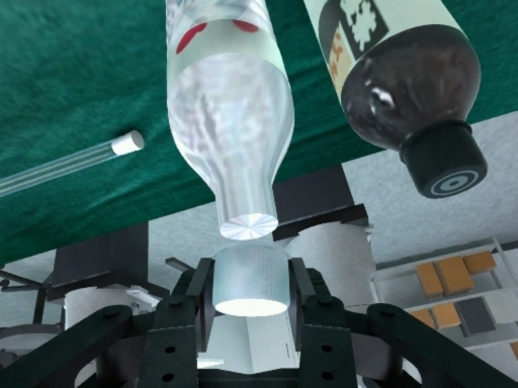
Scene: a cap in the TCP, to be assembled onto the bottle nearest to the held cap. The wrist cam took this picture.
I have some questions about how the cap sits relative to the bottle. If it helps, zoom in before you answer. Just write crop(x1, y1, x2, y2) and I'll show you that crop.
crop(170, 210, 310, 350)
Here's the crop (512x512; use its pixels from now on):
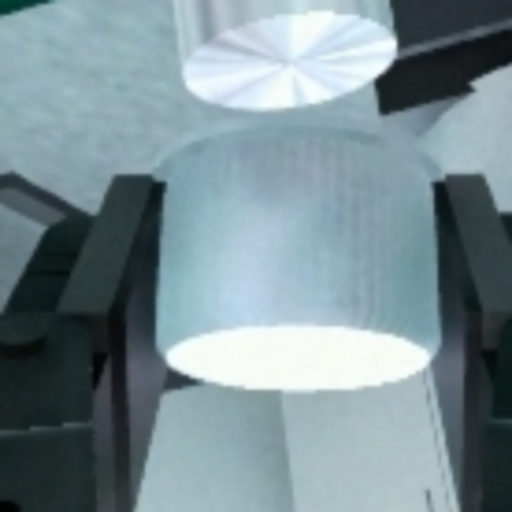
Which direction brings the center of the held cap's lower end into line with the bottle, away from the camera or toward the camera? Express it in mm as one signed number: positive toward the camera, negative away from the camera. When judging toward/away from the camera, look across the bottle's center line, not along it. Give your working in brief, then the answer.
Leading end at [299, 172], bottle at [290, 65]
Gap along the axis ≈ 11.6 mm
Pushed straight on, it lands at [286, 83]
Its miss has a component of 17.4 px away from the camera
Scale that way ≈ 3.32 px/mm
Offset = 17.4 / 3.32 = 5.2 mm
So: +5.2
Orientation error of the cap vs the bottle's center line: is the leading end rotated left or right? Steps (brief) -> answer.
Leading end at [299, 172]
20 mm back along its center line: [297, 342]
If it were straight, that would be at [324, 341]
The difference has a component of 26.6 px left
At about 8.97 px/mm, that's 26.6 / 8.97 = 3.0 mm
Its back end leans asin(3.0 / 20) = 9° that way, so its leading end points right
So: right
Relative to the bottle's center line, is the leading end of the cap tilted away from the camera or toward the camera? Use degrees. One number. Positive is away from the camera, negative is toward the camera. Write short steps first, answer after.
If it were straight, the cap would be seen about 70° from end-on
It's seen about 68° from end-on
Its back end leans 70 - 68 = 2° toward the camera, so its leading end points away from the camera
So: +2
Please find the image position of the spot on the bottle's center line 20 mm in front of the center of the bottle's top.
[315, 225]
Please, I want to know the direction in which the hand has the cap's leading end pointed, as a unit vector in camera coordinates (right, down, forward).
[0.00, -0.85, 0.53]
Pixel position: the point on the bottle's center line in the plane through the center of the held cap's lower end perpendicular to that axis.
[304, 156]
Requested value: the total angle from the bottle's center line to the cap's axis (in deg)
9°
